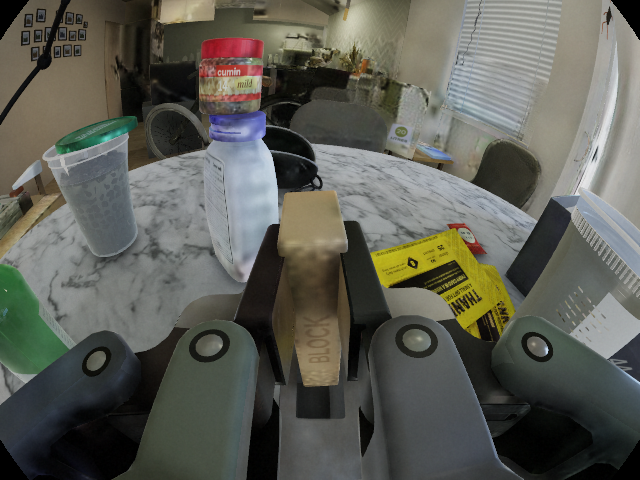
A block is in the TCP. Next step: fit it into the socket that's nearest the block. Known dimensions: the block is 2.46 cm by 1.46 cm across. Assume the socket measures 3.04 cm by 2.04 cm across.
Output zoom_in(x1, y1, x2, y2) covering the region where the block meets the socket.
zoom_in(160, 130, 510, 480)
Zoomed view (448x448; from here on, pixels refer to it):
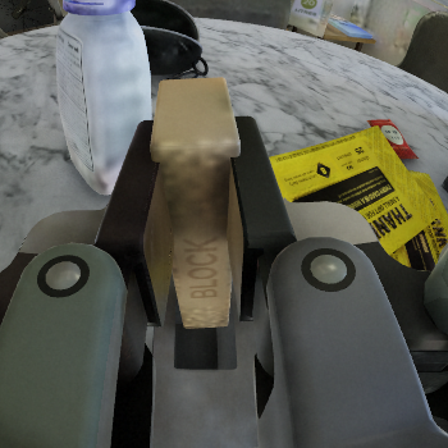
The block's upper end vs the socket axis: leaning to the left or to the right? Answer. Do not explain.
left
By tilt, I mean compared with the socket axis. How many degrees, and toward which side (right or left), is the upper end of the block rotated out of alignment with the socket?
9° to the left
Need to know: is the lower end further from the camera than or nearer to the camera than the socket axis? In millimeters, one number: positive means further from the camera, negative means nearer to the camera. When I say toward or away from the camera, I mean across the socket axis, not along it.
+10.0
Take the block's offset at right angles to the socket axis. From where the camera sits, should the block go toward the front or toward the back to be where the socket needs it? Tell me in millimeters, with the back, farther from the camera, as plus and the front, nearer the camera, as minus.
-10.0 mm
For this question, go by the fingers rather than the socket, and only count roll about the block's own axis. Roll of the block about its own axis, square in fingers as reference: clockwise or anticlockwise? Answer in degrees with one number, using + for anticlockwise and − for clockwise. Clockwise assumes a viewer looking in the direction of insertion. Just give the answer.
+2
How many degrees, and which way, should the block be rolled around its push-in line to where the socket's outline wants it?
2° clockwise.
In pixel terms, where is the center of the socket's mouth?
(205, 328)
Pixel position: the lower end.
(204, 296)
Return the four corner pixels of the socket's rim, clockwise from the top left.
(176, 288), (232, 290), (237, 369), (174, 368)
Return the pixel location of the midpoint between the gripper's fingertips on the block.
(198, 157)
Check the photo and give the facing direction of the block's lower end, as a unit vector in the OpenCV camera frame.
[0.03, 0.81, 0.59]
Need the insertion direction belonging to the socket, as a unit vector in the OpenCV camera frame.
[-0.13, 0.79, 0.60]
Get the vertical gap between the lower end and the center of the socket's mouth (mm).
3.5
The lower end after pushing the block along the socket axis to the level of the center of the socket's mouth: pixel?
(203, 300)
